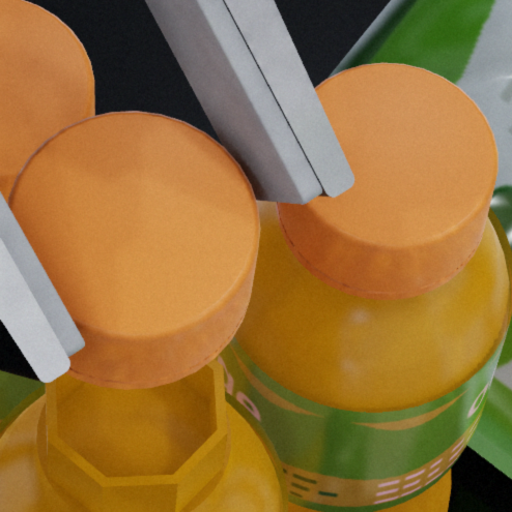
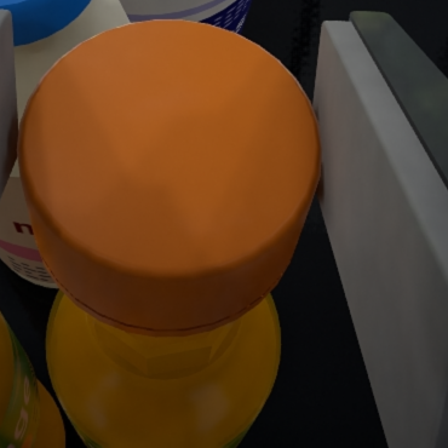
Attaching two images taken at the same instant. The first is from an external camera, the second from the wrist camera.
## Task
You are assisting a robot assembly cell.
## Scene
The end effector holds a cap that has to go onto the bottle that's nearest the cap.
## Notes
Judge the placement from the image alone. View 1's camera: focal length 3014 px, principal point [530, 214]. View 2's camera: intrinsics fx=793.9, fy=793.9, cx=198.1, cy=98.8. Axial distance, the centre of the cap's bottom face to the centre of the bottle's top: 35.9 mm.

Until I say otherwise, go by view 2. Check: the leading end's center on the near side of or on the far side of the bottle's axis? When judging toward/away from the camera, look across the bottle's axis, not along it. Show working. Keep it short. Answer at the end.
View 2: leading end at [167, 206], bottle at [165, 274]
View 1: leading end at [128, 275], bottle at [136, 402]
Let g be the gap along the axis, d the offset away from view 2's camera, and s the offset to the right in view 2
s ≈ 0.0 mm
In view 2 it looks 8.1 mm out along the axis: 0.31 g + 0.95 d = 8.1
In view 1 it looks 16.6 mm out along the axis: 0.4 g - 0.71 d - 0.58 s = 16.6
Solving: g = 35.9 mm, d = -3.2 mm
Answer: near side

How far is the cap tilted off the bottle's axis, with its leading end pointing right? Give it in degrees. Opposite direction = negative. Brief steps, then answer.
Leading end at [167, 206]
10 mm back along its center line: [169, 167]
If it were straight, that would be at [168, 171]
The difference has a component of 1.4 px right
At about 8.94 px/mm, that's 1.4 / 8.94 = 0.2 mm
Its rear end leans asin(0.2 / 10) = 1° that way, so its leading end points left
Answer: -1

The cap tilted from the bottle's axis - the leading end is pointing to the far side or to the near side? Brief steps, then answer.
If it were straight, the cap would be seen about 23° from end-on
It's seen about 26° from end-on
Its rear end leans 26 - 23 = 3° to the far side, so its leading end points to the near side
Answer: near side
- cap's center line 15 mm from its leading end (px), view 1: [133, 229]
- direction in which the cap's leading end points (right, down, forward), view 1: [-0.16, 0.41, 0.90]
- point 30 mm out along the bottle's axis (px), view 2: [167, 201]
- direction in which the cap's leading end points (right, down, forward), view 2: [-0.06, 0.56, 0.83]
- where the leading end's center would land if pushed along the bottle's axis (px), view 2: [165, 293]
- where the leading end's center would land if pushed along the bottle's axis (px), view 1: [122, 386]

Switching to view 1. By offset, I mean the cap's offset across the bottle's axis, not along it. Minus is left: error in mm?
-2.0 mm

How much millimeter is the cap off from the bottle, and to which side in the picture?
2.0 mm to the left
